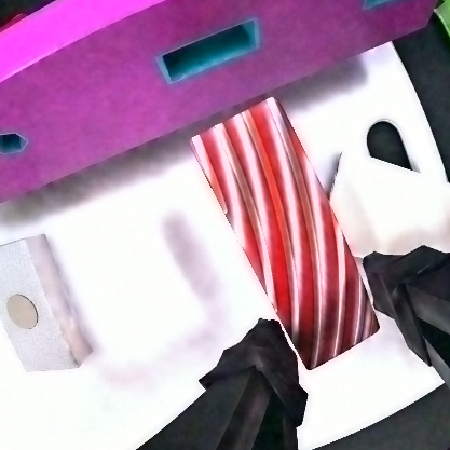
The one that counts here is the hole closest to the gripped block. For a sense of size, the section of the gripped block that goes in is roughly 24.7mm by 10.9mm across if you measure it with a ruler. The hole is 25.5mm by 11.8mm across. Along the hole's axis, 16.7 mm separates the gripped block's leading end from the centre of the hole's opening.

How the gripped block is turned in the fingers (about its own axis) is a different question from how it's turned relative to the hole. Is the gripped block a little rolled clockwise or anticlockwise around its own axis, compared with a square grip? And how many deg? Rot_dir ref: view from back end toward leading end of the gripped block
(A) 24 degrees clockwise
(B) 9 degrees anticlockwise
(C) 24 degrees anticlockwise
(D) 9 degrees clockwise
D
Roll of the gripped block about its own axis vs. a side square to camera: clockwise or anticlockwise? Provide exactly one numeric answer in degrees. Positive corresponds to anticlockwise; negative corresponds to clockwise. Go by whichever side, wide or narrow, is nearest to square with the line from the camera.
-7
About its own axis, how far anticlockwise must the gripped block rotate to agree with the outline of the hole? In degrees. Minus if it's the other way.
+1
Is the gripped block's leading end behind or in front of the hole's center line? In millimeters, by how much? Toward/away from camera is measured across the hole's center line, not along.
behind, 7.4 mm
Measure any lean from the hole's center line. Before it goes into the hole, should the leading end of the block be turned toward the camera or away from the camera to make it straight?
away
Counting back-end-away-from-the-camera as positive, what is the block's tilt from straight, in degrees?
23 degrees
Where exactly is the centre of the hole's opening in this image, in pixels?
(211, 51)
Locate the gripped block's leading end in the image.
(230, 119)
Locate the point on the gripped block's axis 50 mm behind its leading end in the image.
(311, 281)
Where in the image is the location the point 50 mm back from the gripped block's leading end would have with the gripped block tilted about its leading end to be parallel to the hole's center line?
(312, 307)
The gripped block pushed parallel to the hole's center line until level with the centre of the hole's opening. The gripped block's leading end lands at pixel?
(208, 71)
